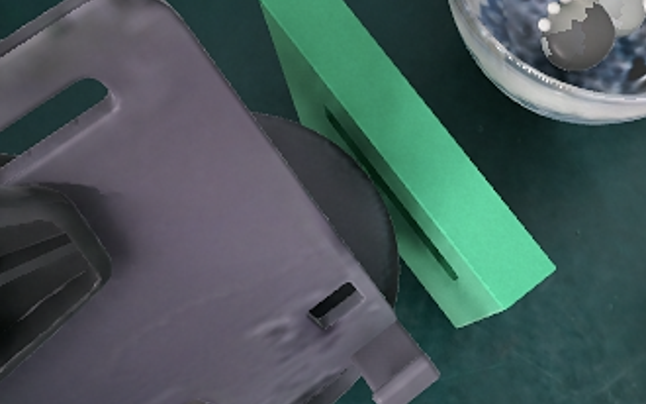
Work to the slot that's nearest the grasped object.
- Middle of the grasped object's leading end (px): (367, 175)
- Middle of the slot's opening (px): (389, 193)
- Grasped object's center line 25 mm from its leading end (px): (292, 230)
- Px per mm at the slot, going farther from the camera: 0.7
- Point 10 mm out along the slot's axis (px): (361, 213)
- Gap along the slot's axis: 3.2 mm
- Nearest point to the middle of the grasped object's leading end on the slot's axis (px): (380, 200)
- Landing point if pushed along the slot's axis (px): (376, 169)
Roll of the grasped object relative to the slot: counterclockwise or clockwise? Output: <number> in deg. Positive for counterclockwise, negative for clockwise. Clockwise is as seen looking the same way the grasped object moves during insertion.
-1
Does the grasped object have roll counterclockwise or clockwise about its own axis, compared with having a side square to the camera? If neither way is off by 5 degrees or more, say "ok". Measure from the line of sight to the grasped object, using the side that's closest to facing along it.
Counterclockwise
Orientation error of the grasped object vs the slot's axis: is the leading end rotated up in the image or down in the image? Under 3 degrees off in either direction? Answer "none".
none
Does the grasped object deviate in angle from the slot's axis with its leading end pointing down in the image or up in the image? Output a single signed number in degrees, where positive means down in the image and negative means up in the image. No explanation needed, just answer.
-2
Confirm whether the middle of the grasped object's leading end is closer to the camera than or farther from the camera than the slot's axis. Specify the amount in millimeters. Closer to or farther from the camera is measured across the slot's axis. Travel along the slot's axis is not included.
Hard to tell from this view: somewhere between 9.0 mm closer and 3.0 mm farther. A closer look or another angle would help.
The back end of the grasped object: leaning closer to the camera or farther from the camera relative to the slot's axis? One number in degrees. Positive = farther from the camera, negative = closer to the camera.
4
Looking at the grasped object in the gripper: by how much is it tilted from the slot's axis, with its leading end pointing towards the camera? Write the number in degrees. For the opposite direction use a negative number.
4
